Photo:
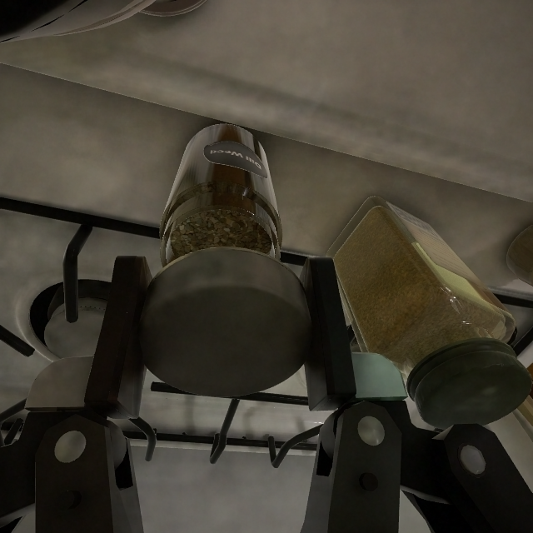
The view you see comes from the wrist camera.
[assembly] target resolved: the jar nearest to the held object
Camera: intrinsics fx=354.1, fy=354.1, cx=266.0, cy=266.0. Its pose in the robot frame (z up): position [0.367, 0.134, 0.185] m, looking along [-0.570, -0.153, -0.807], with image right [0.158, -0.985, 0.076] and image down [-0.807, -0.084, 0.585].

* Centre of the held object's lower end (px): [227, 311]
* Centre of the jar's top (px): [221, 259]
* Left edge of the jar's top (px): [159, 257]
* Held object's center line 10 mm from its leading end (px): [227, 338]
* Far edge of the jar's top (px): [219, 304]
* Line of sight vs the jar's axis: 35°
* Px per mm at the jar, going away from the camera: 2.5
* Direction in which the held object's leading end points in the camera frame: [-0.08, -0.62, 0.78]
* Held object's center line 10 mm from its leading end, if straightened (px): [227, 337]
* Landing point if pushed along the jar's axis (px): [228, 265]

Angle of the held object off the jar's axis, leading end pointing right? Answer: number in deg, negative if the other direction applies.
-1

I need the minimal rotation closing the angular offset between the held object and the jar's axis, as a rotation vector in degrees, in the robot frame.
[-1, 3, 0]

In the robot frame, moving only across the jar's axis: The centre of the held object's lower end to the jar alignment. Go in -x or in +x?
+x

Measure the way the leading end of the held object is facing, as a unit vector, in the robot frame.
[0.05, 0.01, -1.00]

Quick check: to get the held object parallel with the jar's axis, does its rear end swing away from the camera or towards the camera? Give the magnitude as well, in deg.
Towards, 3°

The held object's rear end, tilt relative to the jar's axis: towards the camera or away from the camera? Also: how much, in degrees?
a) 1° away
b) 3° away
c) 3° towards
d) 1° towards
b

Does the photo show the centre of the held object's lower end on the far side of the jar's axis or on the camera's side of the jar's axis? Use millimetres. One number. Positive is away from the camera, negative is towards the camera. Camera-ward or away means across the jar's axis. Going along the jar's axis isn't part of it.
2

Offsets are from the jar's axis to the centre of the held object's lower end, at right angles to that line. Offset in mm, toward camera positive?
-2 mm
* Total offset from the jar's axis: 3 mm
